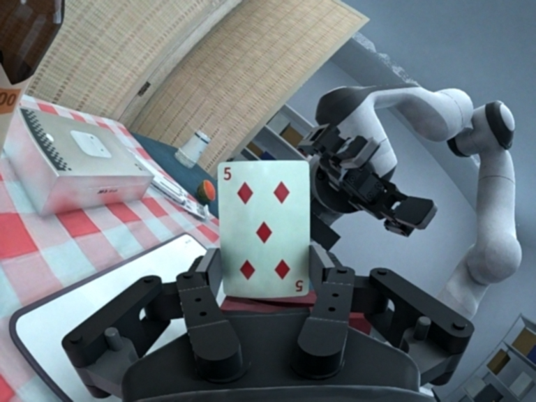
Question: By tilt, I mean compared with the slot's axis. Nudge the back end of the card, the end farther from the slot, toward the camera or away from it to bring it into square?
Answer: Away from it

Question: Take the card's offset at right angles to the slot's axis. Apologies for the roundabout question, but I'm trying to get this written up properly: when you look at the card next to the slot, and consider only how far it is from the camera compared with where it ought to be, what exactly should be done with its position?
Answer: Move it farther from the camera

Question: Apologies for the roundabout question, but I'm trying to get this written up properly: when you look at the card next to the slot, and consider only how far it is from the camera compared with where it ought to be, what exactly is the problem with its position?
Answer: It's too close to the camera

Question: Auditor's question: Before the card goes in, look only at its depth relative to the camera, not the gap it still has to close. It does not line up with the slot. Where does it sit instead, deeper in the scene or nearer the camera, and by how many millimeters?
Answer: Nearer the camera, 4.6 mm

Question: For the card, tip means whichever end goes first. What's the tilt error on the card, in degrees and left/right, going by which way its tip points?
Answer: 5° right

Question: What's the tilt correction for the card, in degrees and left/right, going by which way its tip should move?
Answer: 5° left

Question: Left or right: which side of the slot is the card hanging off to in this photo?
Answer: left
